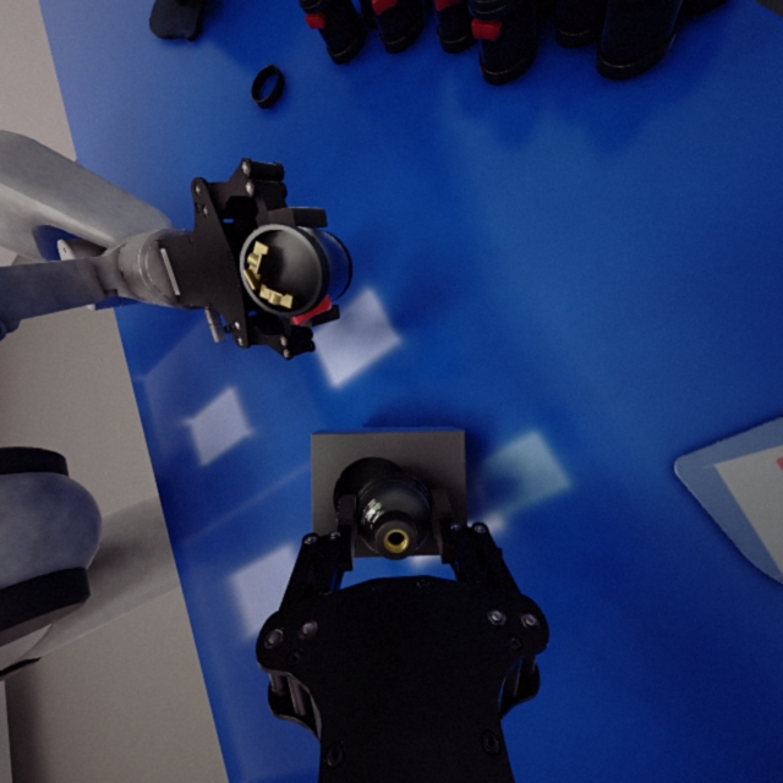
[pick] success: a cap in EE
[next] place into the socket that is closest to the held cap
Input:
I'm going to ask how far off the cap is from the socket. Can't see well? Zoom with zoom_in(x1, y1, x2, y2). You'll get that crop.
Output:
zoom_in(270, 410, 490, 630)
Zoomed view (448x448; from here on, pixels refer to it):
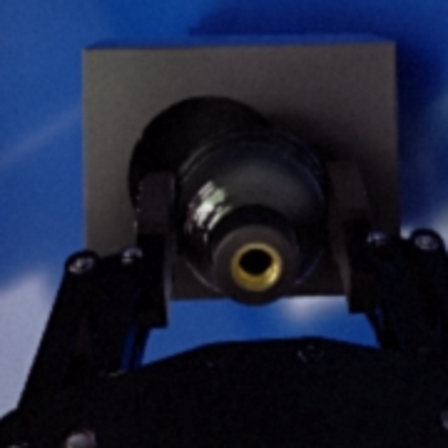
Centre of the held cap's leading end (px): [250, 198]
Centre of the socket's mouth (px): [209, 177]
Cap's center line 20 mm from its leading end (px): [253, 239]
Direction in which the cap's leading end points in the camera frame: [-0.04, -0.12, 0.99]
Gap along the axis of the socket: 0.004 m
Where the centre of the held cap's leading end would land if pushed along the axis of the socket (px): [249, 193]
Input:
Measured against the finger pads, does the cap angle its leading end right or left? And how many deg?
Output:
0 deg
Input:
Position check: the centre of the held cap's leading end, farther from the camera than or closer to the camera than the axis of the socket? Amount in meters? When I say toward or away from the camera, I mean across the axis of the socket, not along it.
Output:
0.004 m farther
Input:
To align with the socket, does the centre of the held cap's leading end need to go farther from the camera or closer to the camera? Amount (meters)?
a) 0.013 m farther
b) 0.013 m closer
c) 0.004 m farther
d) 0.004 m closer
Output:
d
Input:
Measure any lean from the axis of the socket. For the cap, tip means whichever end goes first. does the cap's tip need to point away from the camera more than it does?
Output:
yes
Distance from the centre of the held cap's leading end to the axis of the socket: 0.012 m
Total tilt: 9 deg
